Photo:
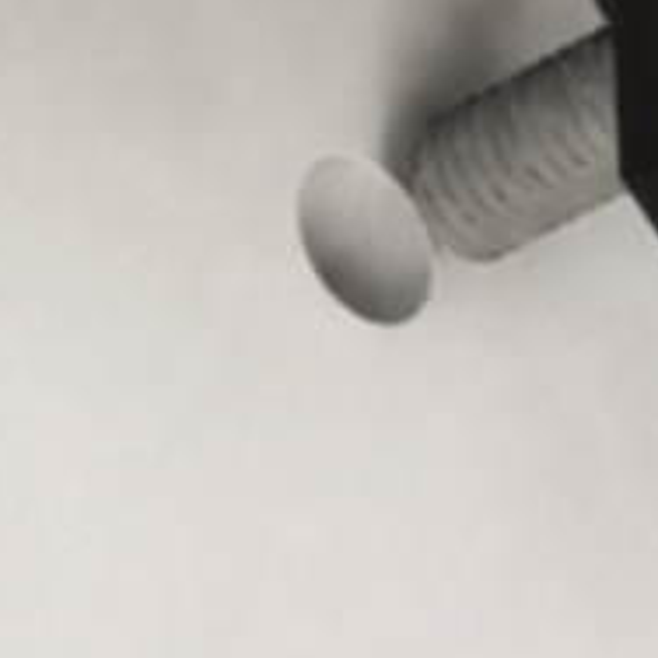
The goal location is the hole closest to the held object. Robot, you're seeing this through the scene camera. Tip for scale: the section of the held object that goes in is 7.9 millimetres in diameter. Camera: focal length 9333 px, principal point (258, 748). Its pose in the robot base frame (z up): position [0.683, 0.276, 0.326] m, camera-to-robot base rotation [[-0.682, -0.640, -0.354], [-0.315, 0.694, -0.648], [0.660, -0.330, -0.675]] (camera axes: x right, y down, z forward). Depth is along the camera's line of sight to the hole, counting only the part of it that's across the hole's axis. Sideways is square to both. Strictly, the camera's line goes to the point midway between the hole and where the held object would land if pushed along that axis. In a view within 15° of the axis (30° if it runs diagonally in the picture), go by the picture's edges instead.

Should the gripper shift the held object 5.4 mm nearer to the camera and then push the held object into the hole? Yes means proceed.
No. Tilt the held object's rear end 3° nearer to the camera, pivoting on its leading end. Then make that move, and push it straight in.
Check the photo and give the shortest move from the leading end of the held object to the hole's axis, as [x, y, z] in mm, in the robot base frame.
[2.4, 4.8, 0.0]
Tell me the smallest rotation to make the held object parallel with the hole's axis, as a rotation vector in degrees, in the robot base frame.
[-2, 2, 0]
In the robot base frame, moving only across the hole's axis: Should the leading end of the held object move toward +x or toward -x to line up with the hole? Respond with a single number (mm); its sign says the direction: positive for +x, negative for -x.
+2.4
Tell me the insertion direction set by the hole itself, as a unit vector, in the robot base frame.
[0.00, 0.00, -1.00]
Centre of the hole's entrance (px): (367, 238)
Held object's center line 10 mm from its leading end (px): (602, 116)
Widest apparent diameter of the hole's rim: 178 px
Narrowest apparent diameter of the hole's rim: 115 px
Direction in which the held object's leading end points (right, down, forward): [-0.70, 0.33, 0.64]
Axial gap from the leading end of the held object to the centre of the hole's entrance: 2.4 mm
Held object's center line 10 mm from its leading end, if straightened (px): (595, 116)
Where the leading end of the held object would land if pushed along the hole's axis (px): (428, 208)
